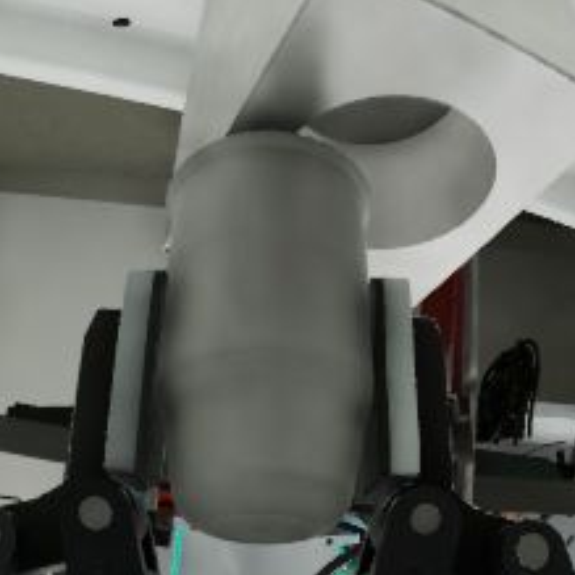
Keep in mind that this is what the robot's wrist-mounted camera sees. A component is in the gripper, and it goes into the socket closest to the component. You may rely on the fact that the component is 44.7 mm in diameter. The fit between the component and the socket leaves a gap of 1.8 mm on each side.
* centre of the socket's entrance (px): (387, 181)
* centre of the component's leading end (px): (269, 202)
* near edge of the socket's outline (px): (390, 95)
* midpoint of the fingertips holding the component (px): (267, 287)
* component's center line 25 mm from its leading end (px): (267, 295)
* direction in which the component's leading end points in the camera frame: [0.03, -0.80, 0.60]
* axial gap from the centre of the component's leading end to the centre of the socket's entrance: 2 mm
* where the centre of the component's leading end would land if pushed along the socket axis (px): (269, 195)

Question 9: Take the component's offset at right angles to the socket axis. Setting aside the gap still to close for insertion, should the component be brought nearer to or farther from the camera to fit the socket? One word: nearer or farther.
nearer

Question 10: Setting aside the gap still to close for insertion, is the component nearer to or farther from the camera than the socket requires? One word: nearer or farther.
farther

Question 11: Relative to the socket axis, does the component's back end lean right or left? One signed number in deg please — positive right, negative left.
0
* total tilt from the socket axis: 2°
